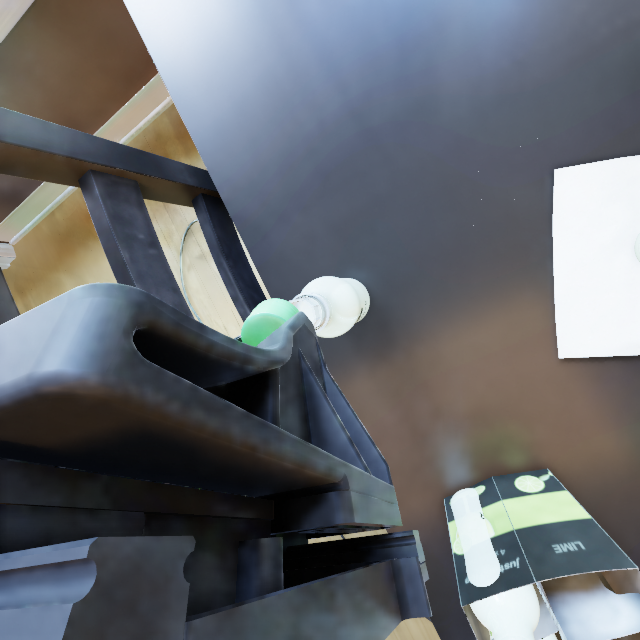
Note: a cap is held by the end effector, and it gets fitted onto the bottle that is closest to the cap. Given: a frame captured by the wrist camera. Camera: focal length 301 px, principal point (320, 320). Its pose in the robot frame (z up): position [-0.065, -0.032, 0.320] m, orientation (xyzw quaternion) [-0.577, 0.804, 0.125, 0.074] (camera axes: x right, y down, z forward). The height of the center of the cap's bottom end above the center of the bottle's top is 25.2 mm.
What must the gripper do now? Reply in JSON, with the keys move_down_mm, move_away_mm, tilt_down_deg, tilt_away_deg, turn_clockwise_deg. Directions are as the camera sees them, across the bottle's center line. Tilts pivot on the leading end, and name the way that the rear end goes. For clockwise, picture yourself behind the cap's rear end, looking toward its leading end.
{"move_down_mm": -0.3, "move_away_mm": -2.2, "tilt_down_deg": -18, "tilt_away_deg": 2, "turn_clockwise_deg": 0}

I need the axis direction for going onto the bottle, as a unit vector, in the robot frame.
[0.00, 0.00, -1.00]

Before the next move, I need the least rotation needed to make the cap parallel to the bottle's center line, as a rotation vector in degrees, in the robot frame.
[-1, 18, 0]

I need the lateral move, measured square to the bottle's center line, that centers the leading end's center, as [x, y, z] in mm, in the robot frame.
[0.2, -2.2, 0.0]

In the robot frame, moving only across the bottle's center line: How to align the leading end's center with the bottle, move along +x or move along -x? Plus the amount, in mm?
+x, 0.2 mm

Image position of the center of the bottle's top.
(299, 316)

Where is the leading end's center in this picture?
(277, 323)

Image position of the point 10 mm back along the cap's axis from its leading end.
(272, 332)

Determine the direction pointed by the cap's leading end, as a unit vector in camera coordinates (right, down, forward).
[0.13, -0.40, 0.91]

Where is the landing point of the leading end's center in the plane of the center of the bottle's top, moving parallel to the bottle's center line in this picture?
(295, 317)
